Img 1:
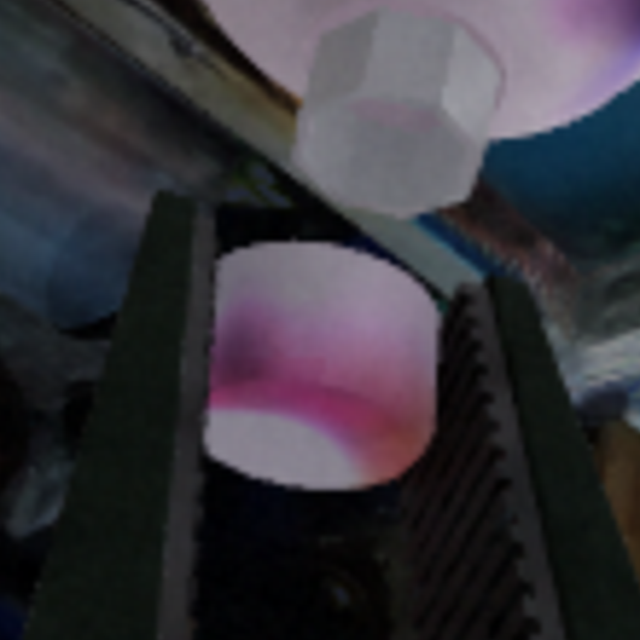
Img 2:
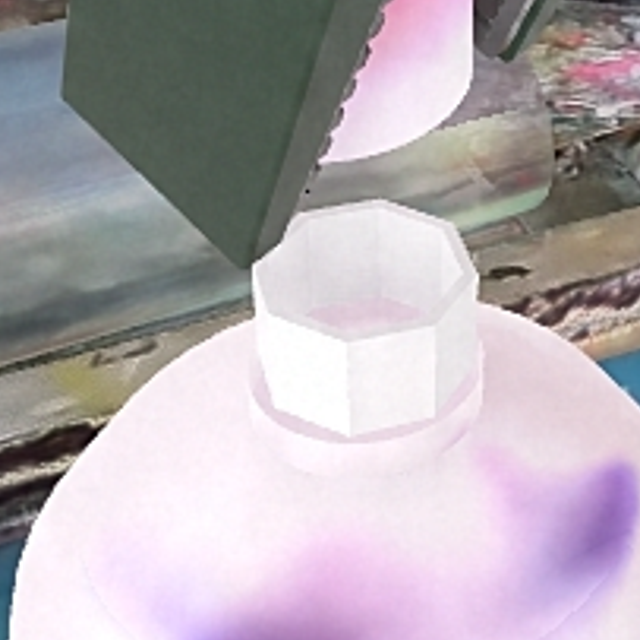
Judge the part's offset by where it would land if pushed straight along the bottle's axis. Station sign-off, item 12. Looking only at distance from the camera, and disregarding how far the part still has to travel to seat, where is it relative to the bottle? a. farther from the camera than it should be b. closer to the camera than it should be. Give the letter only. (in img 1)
a

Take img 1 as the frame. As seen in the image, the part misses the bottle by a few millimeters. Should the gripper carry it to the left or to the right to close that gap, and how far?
To the right, 3 mm

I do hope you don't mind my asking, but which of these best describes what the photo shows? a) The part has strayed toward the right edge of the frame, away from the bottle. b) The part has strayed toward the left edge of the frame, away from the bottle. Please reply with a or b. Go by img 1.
b

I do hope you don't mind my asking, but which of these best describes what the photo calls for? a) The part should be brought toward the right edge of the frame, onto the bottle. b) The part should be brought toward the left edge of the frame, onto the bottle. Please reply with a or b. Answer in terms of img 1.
a

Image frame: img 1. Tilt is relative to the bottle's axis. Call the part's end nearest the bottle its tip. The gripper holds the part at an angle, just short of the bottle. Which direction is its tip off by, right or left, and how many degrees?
Left, 6 degrees

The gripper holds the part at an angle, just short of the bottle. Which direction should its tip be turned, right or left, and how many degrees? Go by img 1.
Right, 6 degrees

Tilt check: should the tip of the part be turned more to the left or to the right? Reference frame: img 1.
right
